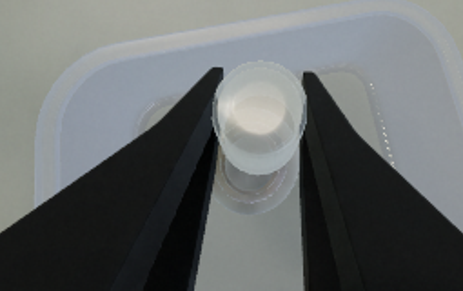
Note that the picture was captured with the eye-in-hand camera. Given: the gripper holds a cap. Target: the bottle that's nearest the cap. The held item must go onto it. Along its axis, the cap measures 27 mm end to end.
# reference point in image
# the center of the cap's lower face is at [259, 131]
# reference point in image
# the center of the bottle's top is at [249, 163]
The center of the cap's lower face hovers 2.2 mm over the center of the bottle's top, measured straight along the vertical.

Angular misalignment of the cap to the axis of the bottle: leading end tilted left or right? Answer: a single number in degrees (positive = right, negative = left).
1
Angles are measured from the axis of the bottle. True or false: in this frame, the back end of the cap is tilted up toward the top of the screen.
True
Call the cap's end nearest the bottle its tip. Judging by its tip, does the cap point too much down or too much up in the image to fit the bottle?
down
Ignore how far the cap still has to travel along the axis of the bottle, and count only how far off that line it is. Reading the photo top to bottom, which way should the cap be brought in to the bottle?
Toward the bottom
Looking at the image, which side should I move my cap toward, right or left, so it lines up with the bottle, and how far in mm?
Left, 2.4 mm
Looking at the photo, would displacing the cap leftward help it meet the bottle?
Yes
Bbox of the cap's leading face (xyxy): [219, 91, 299, 175]
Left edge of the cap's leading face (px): [219, 131]
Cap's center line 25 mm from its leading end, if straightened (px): [260, 127]
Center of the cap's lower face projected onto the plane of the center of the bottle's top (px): [259, 131]
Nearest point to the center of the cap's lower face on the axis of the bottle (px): [249, 163]
